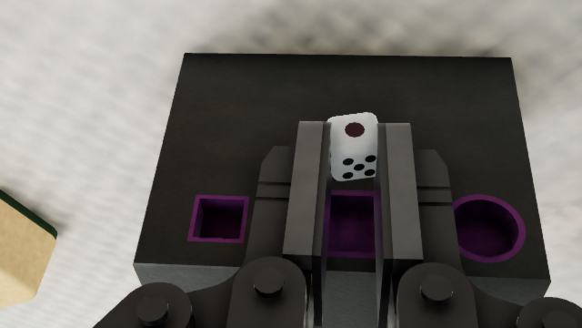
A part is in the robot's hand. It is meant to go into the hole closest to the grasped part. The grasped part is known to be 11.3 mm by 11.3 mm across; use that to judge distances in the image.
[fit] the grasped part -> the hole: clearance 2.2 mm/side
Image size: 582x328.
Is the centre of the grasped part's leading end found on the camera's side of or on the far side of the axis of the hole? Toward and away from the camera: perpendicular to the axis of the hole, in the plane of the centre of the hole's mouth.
Far side

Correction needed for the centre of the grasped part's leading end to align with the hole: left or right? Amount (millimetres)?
1 mm left

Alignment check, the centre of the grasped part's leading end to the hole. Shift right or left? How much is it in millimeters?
1 mm left

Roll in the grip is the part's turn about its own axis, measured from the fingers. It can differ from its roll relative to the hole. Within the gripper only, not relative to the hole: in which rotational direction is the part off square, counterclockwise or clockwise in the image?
Counterclockwise

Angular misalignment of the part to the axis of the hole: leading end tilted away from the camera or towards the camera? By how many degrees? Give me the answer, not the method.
0°

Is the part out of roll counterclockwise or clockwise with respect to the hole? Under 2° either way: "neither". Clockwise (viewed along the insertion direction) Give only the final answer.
Counterclockwise

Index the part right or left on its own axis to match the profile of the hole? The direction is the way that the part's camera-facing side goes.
Left

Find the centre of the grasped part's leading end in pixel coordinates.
(353, 163)

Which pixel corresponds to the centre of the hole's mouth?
(349, 222)

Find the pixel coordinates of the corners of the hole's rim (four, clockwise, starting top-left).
(317, 194), (382, 196), (383, 252), (314, 250)

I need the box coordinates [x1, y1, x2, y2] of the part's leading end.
[325, 141, 383, 185]

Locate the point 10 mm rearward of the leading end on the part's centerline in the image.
(354, 133)

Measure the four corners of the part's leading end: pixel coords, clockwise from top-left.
(325, 147), (373, 141), (383, 179), (333, 185)

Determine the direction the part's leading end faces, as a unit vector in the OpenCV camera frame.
[0.05, 0.61, 0.79]

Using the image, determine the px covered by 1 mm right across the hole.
4.3

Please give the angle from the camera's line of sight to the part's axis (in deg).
38

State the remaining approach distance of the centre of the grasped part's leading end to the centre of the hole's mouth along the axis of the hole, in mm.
16 mm

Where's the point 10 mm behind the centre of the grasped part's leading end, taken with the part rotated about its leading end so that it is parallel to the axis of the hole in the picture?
(354, 133)
